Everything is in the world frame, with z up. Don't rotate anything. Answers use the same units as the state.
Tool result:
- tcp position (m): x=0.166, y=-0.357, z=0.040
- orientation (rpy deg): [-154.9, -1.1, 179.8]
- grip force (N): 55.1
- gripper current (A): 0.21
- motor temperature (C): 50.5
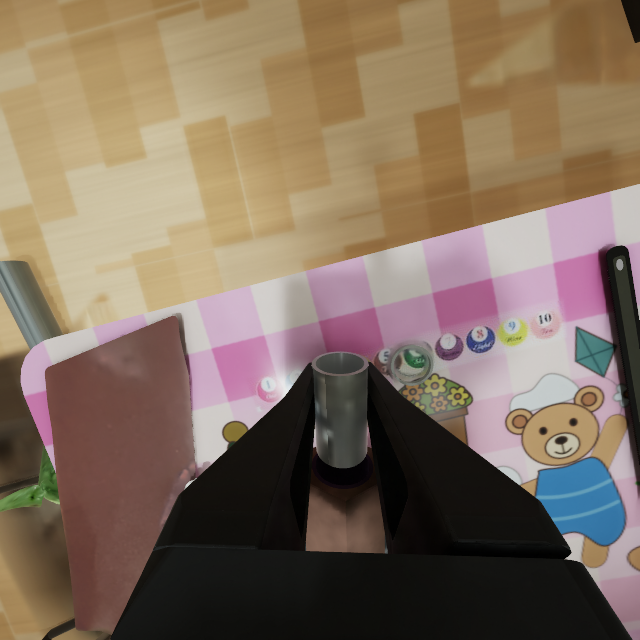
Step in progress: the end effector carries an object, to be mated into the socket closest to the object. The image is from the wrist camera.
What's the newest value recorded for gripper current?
0.21 A
